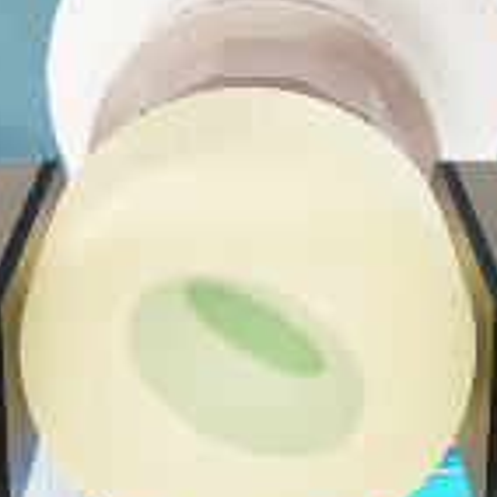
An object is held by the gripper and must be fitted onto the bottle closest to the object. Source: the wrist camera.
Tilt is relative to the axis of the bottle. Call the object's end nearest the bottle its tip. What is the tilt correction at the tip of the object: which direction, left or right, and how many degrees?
Right, 4°
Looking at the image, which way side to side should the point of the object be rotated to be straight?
Right
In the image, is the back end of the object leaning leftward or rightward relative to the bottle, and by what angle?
Rightward, 4°
